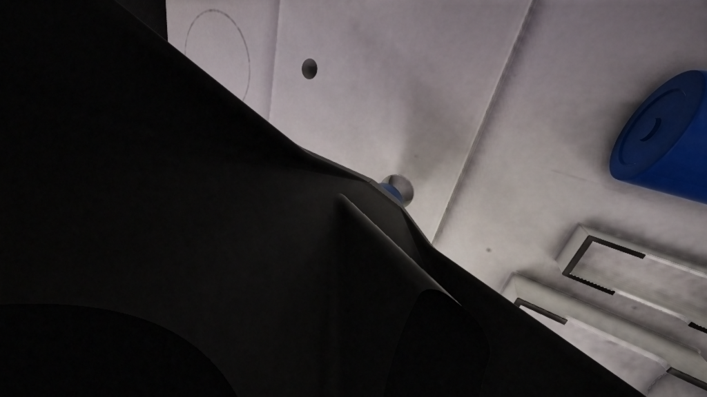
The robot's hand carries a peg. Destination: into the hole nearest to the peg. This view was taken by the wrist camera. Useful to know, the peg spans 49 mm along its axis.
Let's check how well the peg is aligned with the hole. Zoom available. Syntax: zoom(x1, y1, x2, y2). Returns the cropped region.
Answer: zoom(340, 140, 450, 250)
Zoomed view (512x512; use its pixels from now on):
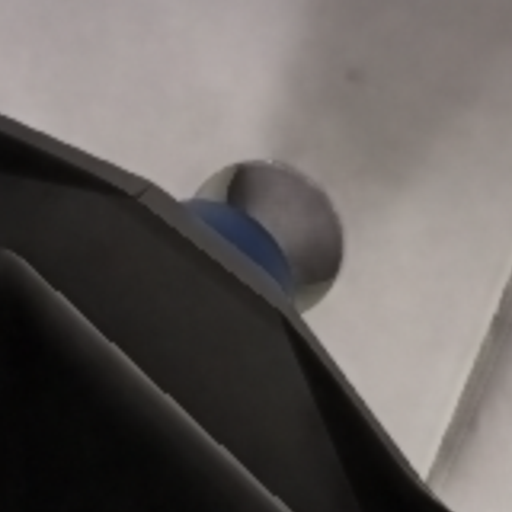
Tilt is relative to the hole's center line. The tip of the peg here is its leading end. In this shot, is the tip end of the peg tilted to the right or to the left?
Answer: It's tilted to the left.
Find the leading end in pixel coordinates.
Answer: (199, 294)
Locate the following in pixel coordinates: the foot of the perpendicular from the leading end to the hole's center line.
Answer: (170, 313)
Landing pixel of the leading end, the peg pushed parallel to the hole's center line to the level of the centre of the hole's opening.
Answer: (284, 225)
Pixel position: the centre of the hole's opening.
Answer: (259, 242)
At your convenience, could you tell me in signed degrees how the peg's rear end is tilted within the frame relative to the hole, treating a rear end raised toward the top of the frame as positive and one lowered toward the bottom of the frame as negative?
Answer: +5°
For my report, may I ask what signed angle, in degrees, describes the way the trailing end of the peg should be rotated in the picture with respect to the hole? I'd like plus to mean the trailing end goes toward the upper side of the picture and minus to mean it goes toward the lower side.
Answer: -5°
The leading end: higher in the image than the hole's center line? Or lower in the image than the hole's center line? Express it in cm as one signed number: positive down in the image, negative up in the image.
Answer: -0.21
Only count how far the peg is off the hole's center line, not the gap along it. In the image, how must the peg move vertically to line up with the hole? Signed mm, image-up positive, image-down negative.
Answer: -2.1 mm
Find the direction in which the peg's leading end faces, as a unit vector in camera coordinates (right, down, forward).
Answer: [0.35, -0.19, 0.92]
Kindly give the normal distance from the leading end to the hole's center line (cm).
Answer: 0.32 cm
